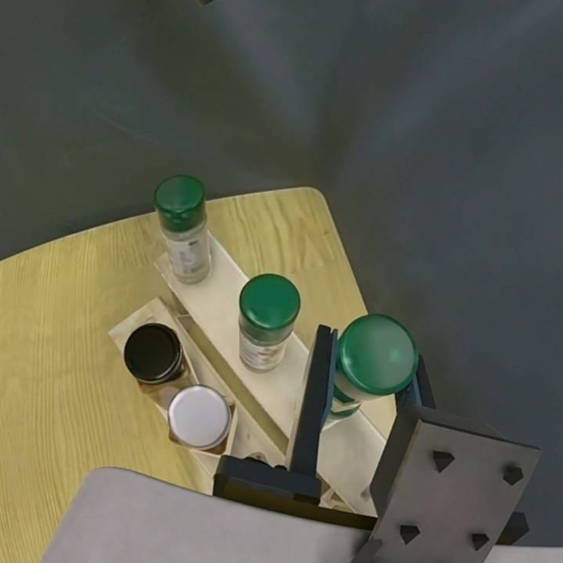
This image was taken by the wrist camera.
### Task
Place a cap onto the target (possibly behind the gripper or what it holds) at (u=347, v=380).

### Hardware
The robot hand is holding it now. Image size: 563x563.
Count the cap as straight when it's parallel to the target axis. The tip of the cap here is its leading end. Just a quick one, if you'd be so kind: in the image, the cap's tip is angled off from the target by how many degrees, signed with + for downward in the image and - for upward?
-4.2°
